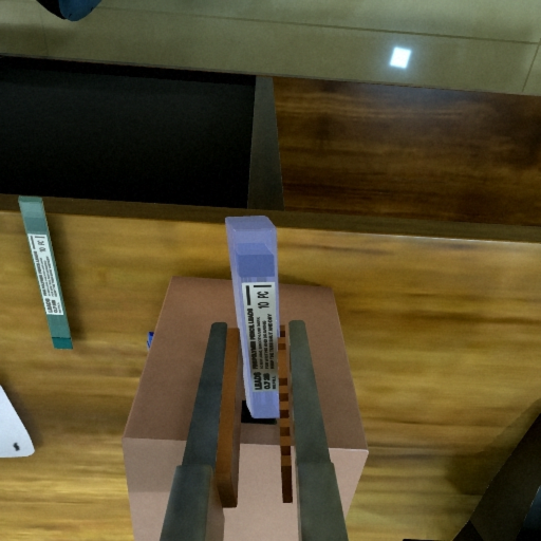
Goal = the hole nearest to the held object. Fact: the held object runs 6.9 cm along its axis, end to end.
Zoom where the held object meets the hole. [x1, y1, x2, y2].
[160, 290, 350, 480]
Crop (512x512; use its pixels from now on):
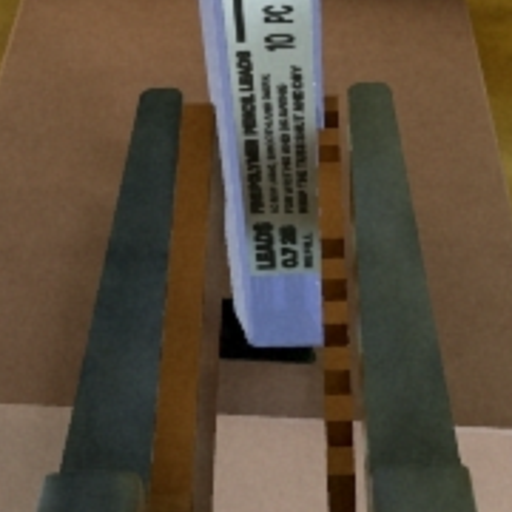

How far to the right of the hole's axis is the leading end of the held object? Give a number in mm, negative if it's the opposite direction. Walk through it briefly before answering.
Leading end at (281, 326), hole at (252, 329)
Gap along the axis ≈ 4.2 mm
Pushed straight in, it lands at (278, 350)
Its miss has a component of 28.2 px to the right
Scale that way ≈ 8.71 px/mm
Offset = 28.2 / 8.71 = 3.2 mm
So: 3.2

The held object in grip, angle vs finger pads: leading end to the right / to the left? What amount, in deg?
0°

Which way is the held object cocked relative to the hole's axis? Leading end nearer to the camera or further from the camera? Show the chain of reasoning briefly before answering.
If it were straight, the held object would be seen about 40° from end-on
It's seen about 32° from end-on
Its rear end leans 40 - 32 = 8° nearer to the camera, so its leading end points further from the camera
So: Further

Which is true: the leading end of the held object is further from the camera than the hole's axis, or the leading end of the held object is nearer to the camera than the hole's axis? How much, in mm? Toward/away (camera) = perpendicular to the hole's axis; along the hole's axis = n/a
Nearer, 2.5 mm

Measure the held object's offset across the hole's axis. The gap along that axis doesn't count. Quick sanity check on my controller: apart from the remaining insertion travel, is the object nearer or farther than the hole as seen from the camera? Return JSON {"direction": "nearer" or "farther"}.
{"direction": "nearer"}

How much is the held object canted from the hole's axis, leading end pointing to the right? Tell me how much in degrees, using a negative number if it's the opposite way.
7

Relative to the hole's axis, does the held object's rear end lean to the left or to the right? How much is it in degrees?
Left, 7°
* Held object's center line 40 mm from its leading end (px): (263, 80)
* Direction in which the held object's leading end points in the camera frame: [0.03, 0.76, 0.65]
